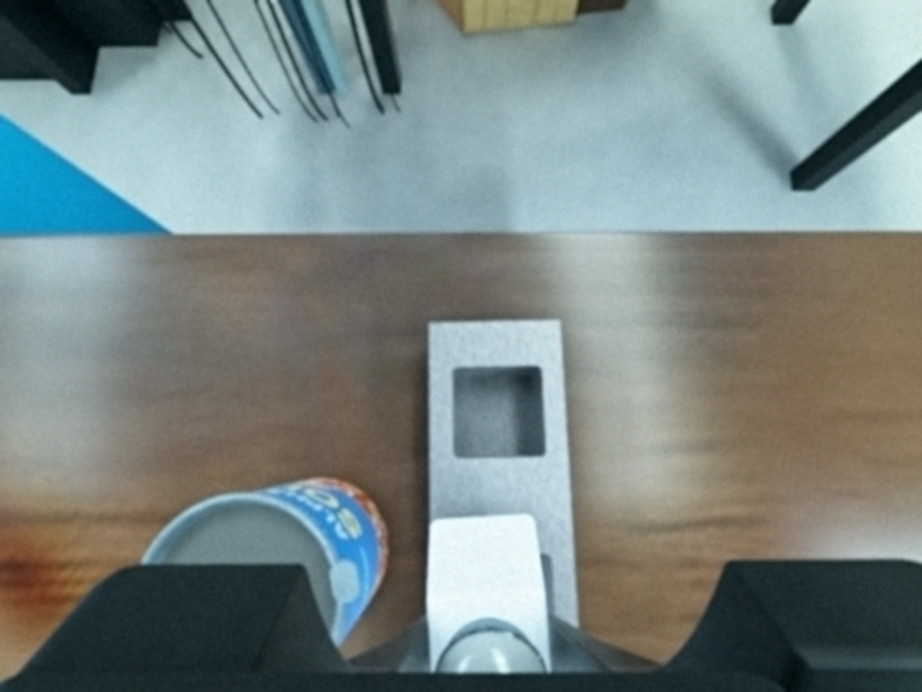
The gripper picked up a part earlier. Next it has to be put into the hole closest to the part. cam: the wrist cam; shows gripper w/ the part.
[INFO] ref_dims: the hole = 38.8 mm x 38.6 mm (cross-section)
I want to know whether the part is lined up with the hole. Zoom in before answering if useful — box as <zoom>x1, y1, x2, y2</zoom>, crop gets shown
<zoom>320, 322, 690, 692</zoom>
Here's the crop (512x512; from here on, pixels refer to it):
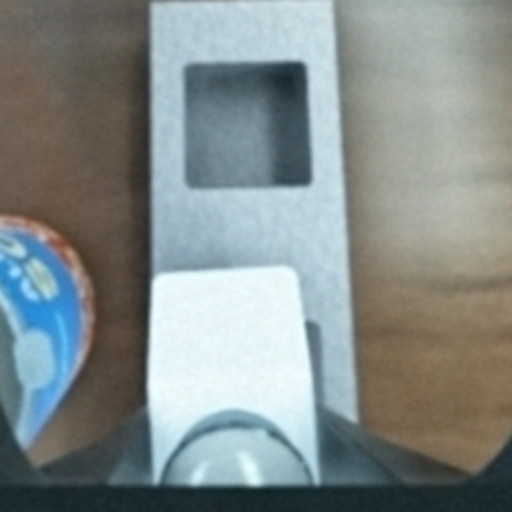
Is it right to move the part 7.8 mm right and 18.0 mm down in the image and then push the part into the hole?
No. Swing the part's tail end 9 degrees up in the image, pivoting on its leading end. Twist it 3 degrees clockwise, as seen from its tail end. Then make that move, and slide it straight in.
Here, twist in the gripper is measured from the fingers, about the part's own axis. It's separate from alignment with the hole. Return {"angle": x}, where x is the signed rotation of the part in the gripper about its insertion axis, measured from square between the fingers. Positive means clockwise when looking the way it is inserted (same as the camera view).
{"angle": -3}
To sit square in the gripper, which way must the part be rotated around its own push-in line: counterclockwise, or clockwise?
It must be rotated clockwise, by 3 degrees.
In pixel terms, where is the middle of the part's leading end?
(228, 340)
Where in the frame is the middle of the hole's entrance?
(255, 394)
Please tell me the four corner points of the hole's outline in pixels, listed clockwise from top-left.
(186, 322), (320, 320), (328, 469), (188, 469)
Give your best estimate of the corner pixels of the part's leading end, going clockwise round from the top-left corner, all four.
(154, 273), (293, 265), (304, 407), (163, 415)
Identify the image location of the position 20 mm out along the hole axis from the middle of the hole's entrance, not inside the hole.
(260, 420)
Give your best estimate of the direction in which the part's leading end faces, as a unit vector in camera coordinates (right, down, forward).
[0.03, 0.04, 1.00]
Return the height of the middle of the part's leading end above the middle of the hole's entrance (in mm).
16.1 mm
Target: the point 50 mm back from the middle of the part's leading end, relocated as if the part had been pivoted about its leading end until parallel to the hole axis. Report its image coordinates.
(233, 406)
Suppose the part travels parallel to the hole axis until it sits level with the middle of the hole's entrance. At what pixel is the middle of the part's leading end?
(227, 326)
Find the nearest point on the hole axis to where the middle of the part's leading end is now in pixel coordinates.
(259, 414)
